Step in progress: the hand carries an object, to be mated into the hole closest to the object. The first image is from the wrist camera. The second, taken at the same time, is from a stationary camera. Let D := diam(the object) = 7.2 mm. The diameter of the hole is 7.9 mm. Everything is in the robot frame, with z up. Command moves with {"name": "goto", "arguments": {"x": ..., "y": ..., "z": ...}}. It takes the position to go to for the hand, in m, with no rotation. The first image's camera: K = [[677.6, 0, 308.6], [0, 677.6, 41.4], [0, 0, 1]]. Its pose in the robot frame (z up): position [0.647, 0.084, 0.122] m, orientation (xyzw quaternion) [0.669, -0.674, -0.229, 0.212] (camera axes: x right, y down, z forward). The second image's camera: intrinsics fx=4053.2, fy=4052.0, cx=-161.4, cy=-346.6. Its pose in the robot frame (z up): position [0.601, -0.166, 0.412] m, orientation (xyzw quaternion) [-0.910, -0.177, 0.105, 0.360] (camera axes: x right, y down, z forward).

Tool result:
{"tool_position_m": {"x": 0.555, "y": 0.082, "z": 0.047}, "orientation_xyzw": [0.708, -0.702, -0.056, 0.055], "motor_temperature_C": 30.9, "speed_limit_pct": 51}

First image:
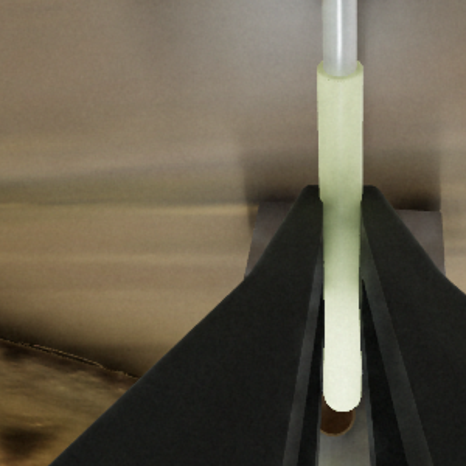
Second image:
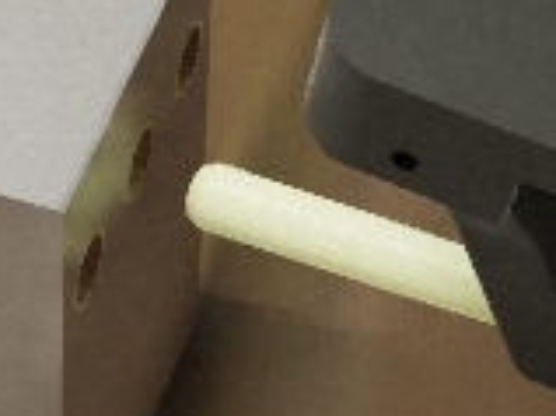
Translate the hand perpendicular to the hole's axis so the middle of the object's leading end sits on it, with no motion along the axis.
{"name": "goto", "arguments": {"x": 0.555, "y": 0.084, "z": 0.047}}
